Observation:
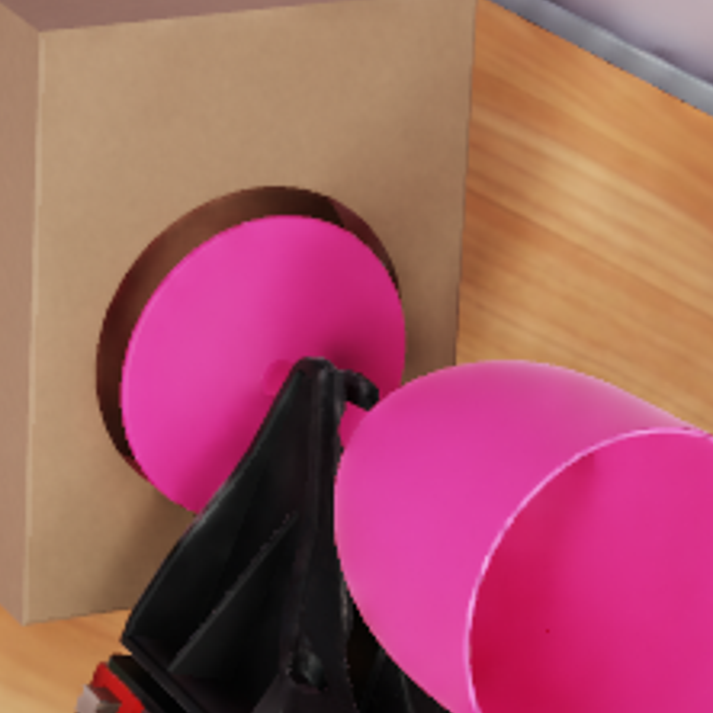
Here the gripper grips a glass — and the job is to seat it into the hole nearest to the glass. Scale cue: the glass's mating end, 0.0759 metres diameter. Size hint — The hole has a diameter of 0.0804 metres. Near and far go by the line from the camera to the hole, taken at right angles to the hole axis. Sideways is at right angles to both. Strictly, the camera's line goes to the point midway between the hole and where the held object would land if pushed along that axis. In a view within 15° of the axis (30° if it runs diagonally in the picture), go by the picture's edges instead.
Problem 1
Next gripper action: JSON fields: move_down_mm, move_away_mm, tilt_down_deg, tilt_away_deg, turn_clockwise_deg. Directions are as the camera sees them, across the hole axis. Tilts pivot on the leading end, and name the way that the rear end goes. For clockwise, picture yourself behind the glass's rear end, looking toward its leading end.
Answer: {"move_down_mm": -2.1, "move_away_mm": -3.3, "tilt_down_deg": 3, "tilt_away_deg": -1, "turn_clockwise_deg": 0}
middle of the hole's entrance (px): (251, 346)
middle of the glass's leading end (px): (262, 367)
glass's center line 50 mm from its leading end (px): (366, 435)
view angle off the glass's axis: 35°
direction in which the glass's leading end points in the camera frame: [-0.53, -0.31, 0.79]
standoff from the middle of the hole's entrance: 4.5 mm
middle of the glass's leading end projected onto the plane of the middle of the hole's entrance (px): (254, 361)
